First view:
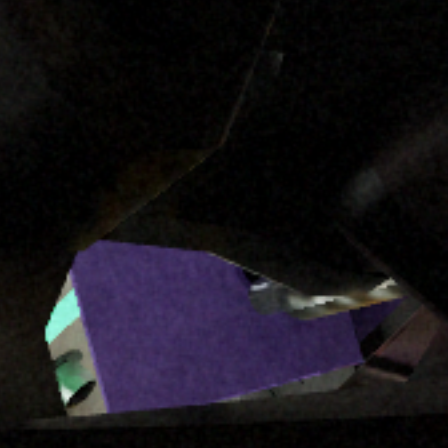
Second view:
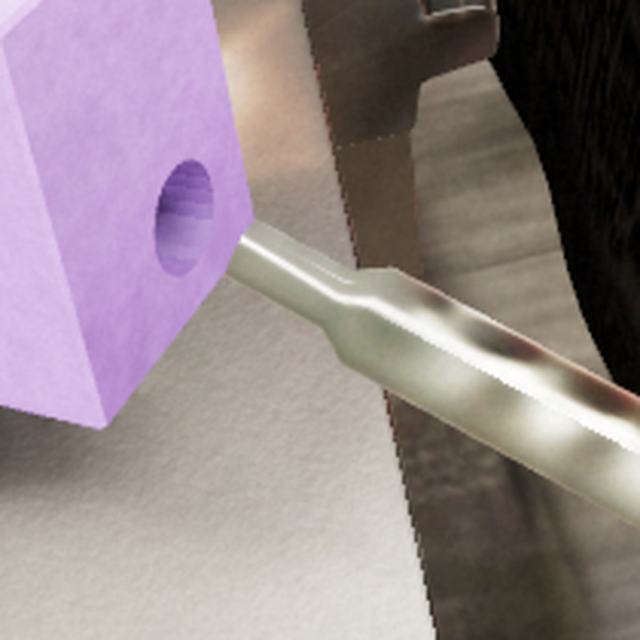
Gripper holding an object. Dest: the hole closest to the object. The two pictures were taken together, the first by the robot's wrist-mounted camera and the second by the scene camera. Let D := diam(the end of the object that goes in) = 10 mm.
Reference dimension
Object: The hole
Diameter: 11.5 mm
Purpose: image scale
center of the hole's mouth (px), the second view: [184, 218]
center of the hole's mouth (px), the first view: [270, 261]

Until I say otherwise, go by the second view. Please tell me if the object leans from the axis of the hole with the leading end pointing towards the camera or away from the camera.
towards

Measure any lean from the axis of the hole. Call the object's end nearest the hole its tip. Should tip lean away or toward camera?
away
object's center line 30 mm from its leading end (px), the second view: [539, 409]
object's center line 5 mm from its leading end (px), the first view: [280, 292]
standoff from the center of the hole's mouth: 9 mm
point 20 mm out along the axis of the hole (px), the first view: [268, 263]
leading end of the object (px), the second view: [240, 247]
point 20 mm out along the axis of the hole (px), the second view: [374, 248]

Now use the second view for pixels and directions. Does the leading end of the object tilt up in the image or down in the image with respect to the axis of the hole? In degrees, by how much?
up, 19°

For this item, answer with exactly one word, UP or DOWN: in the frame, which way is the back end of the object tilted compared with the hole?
DOWN
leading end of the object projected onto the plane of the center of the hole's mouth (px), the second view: [156, 233]
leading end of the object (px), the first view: [266, 296]

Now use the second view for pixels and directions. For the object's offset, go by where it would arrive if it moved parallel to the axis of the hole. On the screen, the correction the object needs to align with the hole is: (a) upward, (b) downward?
(a) upward

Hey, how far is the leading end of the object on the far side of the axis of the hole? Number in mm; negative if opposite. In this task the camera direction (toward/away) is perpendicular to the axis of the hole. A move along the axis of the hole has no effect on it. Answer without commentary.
-5

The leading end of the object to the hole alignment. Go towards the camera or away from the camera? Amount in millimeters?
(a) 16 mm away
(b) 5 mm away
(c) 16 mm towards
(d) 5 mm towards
b
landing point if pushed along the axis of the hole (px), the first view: [267, 294]
